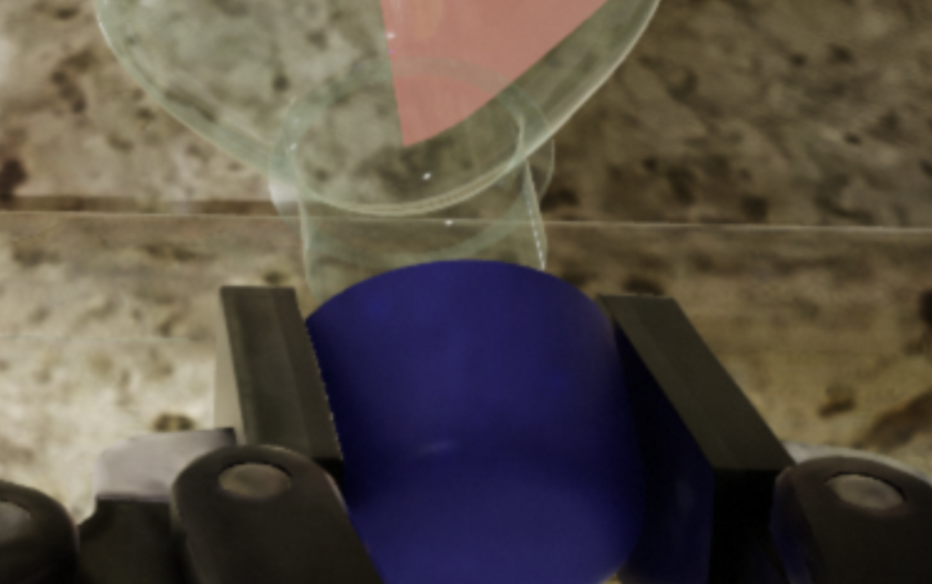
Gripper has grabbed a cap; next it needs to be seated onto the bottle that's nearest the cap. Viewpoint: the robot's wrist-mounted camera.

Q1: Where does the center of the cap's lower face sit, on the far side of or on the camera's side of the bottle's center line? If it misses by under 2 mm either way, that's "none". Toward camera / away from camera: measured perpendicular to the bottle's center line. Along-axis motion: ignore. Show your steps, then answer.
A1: Leading end at [446, 368], bottle at [425, 262]
Gap along the axis ≈ 21.1 mm
Pushed straight on, it lands at [419, 209]
Its miss has a component of 53.0 px towards the camera
Scale that way ≈ 6.61 px/mm
Offset = 53.0 / 6.61 = 8.0 mm
Final answer: camera's side

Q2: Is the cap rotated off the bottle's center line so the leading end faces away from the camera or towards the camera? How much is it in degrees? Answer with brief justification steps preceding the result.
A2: Leading end at [446, 368]
20 mm back along its center line: [476, 553]
If it were straight, that would be at [476, 550]
The difference has a component of 2.5 px away from the camera
At about 6.7 px/mm, that's 2.5 / 6.7 = 0.4 mm
Its back end leans asin(0.4 / 20) = 1° that way, so its leading end points towards the camera
Final answer: towards, 1 degree
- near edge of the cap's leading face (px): [428, 258]
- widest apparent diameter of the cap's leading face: 337 px
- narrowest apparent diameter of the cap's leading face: 207 px
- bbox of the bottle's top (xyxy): [304, 175, 548, 341]
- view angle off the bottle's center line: 47 degrees
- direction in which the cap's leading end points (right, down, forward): [0.01, -0.68, 0.73]
